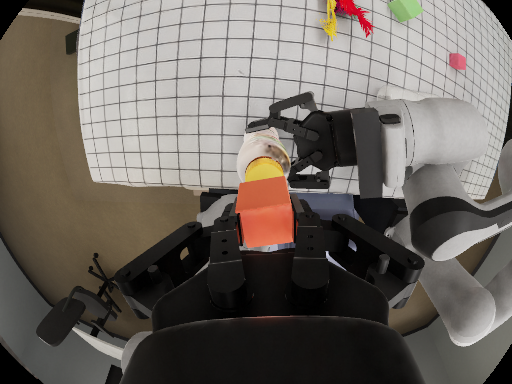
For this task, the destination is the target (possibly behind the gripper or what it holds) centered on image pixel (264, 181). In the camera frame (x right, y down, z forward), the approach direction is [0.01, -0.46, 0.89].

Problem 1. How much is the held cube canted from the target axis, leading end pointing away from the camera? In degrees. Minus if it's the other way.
-7
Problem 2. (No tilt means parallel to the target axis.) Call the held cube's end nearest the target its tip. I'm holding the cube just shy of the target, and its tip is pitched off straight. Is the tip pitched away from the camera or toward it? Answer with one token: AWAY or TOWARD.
TOWARD
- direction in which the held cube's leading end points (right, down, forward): [0.01, -0.56, 0.83]
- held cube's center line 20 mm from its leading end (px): x=266, y=213
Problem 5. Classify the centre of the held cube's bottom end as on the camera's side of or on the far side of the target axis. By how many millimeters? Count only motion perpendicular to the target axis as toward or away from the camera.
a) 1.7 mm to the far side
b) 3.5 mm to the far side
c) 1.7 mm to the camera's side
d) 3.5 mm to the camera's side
d
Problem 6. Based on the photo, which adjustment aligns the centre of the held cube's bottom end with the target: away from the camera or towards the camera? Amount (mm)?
3.5 mm away
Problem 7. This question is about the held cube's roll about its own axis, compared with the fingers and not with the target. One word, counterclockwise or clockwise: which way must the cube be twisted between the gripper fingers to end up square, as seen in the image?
clockwise
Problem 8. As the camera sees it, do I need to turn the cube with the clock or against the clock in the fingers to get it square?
with
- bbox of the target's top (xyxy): [245, 163, 284, 198]
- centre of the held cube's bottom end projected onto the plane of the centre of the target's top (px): x=264, y=178
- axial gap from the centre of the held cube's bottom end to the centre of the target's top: 37.4 mm
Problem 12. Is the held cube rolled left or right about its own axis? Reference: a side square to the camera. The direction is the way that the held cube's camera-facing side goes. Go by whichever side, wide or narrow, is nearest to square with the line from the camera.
left
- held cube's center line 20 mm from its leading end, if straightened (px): x=266, y=211
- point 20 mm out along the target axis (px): x=265, y=191
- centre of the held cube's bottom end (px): x=265, y=197
